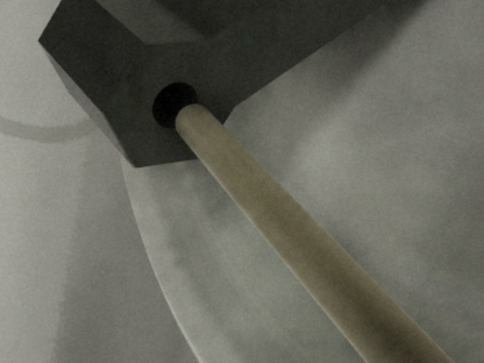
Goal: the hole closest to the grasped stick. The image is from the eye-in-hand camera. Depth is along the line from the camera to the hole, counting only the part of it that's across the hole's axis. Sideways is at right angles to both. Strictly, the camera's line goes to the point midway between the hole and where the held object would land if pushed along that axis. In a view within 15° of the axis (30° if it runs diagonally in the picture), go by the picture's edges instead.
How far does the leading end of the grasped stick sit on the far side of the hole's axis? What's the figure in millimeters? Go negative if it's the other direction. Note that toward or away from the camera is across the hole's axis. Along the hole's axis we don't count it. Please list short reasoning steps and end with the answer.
Leading end at [192, 120], hole at [175, 105]
Gap along the axis ≈ 1.2 mm
Pushed straight in, it lands at [188, 117]
Its miss has a component of 17.4 px to the far side
Scale that way ≈ 5.39 px/mm
Offset = 17.4 / 5.39 = 3.2 mm
So: +3.2
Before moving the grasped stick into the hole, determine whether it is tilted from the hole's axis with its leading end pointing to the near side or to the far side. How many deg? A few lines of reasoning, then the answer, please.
If it were straight, the grasped stick would be seen about 39° from end-on
It's seen about 27° from end-on
Its back end leans 39 - 27 = 12° to the near side, so its leading end points to the far side
So: far side, 12°
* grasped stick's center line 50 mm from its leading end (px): [349, 297]
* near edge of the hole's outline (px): [160, 91]
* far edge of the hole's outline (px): [189, 119]
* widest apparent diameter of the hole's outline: 51 px
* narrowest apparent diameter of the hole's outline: 40 px
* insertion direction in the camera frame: [-0.48, -0.50, 0.72]
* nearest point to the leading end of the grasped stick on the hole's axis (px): [179, 109]
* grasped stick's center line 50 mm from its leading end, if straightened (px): [413, 328]
